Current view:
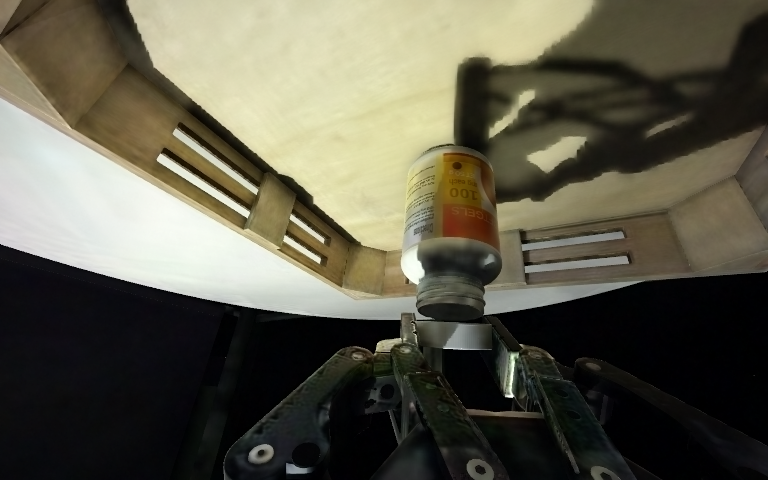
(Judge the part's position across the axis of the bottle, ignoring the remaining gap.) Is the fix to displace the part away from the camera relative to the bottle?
Yes
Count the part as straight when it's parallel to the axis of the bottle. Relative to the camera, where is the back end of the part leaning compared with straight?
Away from the camera
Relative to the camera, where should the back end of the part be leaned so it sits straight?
Toward the camera
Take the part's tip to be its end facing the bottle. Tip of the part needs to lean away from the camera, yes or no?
Yes
